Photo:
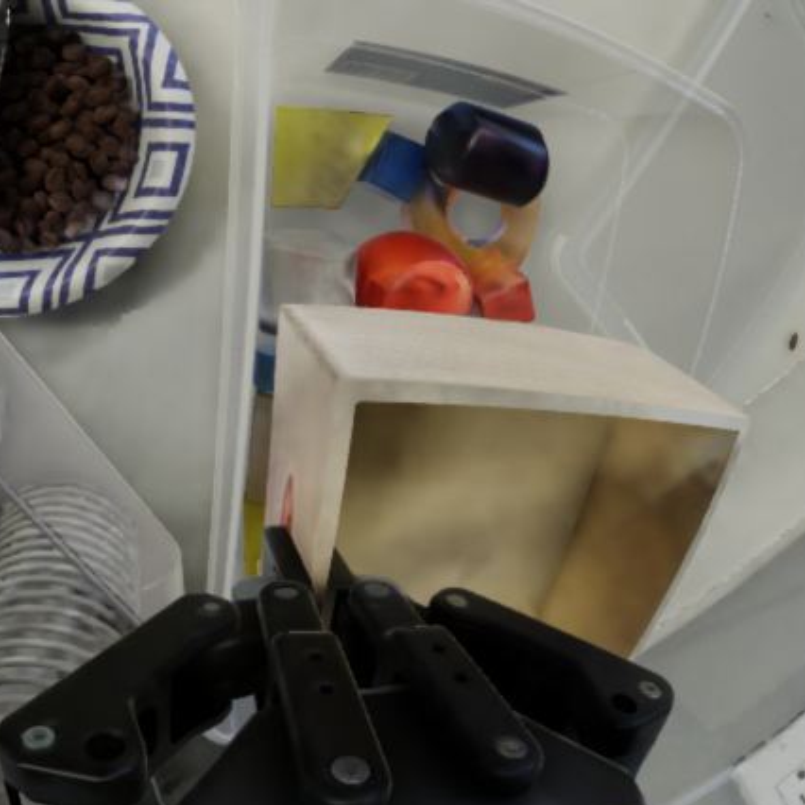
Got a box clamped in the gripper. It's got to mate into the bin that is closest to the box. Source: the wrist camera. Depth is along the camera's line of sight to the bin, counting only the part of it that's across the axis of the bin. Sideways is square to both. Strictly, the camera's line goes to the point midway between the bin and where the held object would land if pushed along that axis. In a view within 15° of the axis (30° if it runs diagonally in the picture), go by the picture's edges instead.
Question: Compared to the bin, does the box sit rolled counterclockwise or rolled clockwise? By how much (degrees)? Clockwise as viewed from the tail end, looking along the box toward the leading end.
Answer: counterclockwise, 1.9°

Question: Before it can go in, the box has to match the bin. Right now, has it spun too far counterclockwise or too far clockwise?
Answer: counterclockwise

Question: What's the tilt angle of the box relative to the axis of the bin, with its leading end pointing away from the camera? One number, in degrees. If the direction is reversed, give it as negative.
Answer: +0.5

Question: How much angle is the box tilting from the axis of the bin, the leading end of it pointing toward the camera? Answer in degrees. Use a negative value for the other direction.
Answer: -0.5

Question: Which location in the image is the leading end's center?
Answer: (446, 497)

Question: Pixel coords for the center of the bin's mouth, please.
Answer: (485, 472)

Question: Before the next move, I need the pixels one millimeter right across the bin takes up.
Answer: 2.6

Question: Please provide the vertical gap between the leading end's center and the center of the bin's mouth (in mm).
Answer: 8.4 mm

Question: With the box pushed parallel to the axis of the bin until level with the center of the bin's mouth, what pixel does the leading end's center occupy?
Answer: (437, 484)

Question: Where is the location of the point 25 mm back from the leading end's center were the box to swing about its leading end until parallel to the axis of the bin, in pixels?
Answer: (474, 539)

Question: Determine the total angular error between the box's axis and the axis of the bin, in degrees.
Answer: 0.7°
